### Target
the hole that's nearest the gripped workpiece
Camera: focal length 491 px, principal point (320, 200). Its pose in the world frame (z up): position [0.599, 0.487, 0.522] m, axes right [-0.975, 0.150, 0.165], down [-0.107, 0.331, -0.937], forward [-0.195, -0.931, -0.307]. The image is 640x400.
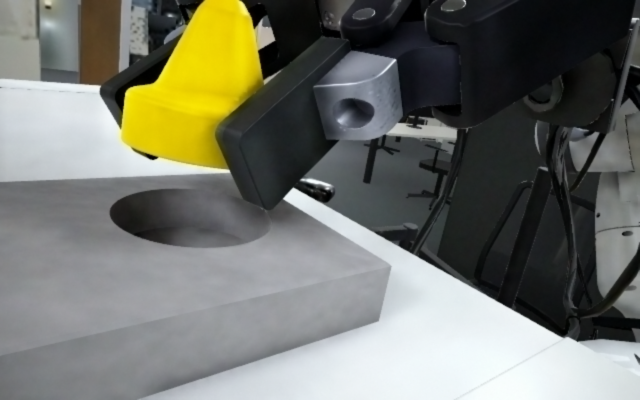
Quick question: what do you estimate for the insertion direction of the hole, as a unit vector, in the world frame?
[0.00, 0.00, -1.00]
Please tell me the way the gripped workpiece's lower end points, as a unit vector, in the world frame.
[0.05, 0.06, -1.00]
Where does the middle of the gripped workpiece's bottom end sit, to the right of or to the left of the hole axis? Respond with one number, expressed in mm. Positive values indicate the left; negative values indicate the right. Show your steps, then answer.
Lower end at (204, 150), hole at (194, 214)
Gap along the axis ≈ 17.4 mm
Pushed straight in, it lands at (198, 216)
Its miss has a component of 4.4 px to the right
Scale that way ≈ 4.04 px/mm
Offset = 4.4 / 4.04 = 1.1 mm
=> -1.1
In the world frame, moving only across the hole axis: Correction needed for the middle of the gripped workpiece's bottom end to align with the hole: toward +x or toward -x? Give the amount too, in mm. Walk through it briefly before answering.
Move to the right ≈ -1.1 mm, along [-1.00, -0.05, 0.00]
Move away from the viewer ≈ 1.3 mm, along [0.05, -1.00, 0.00]
x: -1.1 × -1.0 + 1.3 × 0.05 = 1.2 mm
=> +x, 1.2 mm
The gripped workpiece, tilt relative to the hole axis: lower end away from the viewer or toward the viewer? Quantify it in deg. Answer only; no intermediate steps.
Toward, 4 degrees
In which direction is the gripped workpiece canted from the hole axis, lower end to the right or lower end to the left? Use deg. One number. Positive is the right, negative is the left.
-3
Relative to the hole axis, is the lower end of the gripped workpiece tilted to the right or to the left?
Left
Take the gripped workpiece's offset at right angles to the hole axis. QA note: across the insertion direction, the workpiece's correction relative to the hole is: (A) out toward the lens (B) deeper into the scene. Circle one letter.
B
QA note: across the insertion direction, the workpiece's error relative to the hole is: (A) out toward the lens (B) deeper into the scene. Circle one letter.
A
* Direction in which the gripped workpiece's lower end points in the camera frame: [-0.20, 0.95, 0.24]
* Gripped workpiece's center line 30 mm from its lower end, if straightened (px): (217, 20)
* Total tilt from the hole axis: 5 degrees
